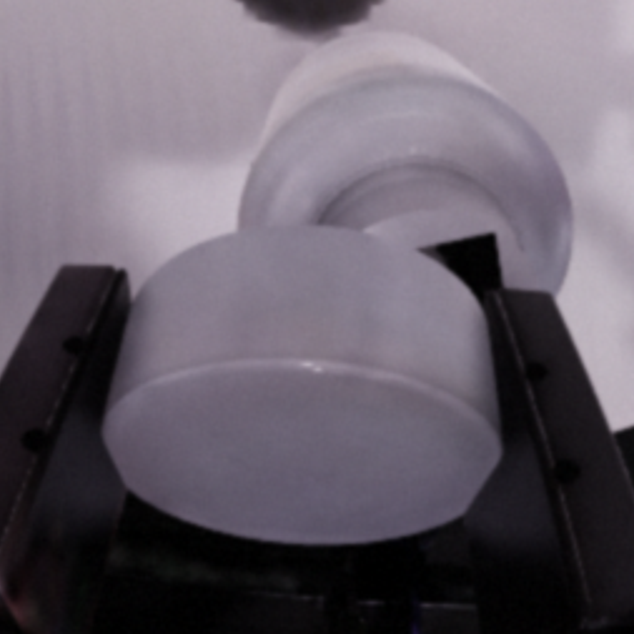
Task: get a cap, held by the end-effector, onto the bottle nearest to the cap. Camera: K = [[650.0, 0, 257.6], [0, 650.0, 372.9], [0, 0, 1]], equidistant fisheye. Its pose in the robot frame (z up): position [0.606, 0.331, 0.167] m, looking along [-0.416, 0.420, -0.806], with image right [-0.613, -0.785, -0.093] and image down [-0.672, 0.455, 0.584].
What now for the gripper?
Swing the cap's back end 4° right and 20° towards the camera, pivoting on its leading end. Shift the cap 14.6 mm right and 5.8 mm away from the camera. Then guide it straight on.
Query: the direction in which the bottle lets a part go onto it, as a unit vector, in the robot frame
[0.00, 0.00, -1.00]
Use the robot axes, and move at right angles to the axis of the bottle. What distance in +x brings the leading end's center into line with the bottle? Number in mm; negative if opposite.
-11.9
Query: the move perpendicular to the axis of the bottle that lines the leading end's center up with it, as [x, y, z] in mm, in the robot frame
[-11.9, -10.3, 0.0]
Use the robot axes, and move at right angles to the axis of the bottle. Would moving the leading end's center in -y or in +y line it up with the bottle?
-y
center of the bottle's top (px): (428, 321)
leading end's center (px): (307, 358)
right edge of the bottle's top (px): (542, 310)
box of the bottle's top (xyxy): [309, 210, 541, 413]
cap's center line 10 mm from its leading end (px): (302, 440)
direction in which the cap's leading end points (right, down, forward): [0.09, -0.83, 0.55]
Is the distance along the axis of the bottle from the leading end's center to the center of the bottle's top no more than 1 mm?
no
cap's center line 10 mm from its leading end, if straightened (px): (304, 417)
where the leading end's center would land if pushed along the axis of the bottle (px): (310, 293)
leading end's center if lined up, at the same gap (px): (443, 388)
